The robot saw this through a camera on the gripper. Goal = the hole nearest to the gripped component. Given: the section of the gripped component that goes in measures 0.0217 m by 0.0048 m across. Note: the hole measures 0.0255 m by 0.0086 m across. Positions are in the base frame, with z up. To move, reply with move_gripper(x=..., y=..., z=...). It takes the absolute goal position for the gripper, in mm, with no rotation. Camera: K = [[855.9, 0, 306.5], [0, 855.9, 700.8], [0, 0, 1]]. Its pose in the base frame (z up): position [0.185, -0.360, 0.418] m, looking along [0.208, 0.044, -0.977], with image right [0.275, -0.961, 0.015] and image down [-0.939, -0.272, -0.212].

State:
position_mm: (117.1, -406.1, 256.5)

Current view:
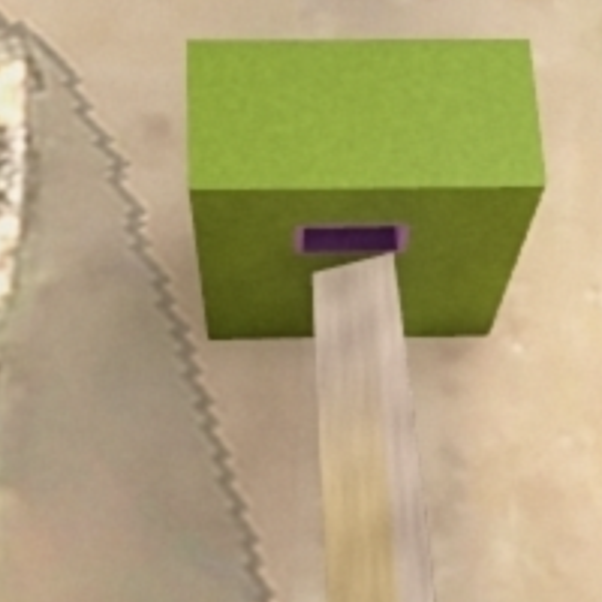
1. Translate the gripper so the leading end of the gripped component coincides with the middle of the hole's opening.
move_gripper(x=127.9, y=-402.7, z=253.9)
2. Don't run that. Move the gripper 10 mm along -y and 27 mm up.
move_gripper(x=117.1, y=-416.1, z=283.5)
